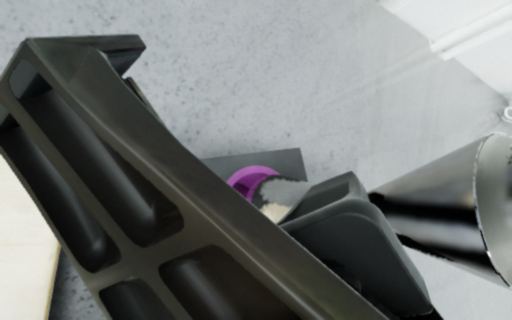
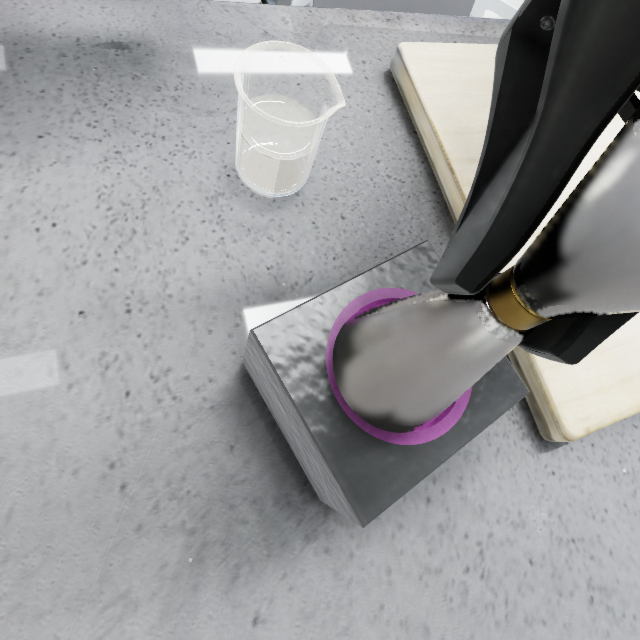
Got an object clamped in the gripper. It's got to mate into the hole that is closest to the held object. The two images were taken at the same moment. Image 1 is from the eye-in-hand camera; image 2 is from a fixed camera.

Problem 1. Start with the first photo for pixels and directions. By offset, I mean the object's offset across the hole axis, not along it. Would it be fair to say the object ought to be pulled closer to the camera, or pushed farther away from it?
pulled

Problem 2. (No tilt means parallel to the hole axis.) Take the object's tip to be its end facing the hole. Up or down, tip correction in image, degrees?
Down 3°

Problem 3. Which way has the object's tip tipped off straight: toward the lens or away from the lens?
Away from the lens, by 5°.

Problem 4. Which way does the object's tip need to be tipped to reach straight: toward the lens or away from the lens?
Toward the lens, by 5°.

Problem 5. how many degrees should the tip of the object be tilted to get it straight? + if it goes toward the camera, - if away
+5°
